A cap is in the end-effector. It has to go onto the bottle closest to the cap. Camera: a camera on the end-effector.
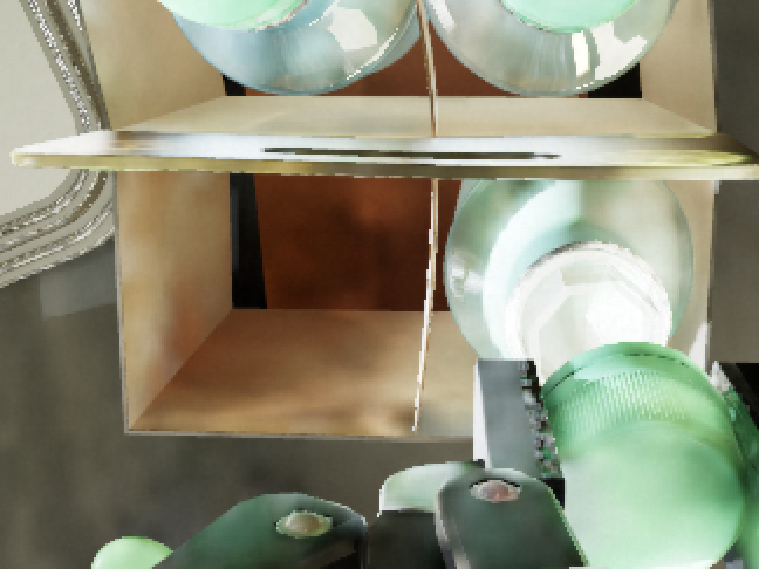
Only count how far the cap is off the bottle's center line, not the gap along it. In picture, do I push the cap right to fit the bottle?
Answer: No
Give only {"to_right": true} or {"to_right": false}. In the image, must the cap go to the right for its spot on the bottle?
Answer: {"to_right": false}
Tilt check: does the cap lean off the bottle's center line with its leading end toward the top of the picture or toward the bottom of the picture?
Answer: up
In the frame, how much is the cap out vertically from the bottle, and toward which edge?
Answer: 3.6 mm, toward the bottom edge
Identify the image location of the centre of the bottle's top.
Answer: [596, 349]
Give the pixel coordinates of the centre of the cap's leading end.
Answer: [623, 424]
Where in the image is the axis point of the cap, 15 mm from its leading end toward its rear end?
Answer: [640, 494]
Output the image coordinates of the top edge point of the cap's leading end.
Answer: [631, 339]
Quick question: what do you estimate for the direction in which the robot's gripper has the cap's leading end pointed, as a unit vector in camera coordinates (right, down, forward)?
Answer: [-0.05, -0.59, 0.80]
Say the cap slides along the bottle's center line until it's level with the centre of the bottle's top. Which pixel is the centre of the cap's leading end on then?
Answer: [605, 373]
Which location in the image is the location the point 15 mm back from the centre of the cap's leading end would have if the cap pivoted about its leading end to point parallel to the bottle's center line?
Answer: [635, 460]
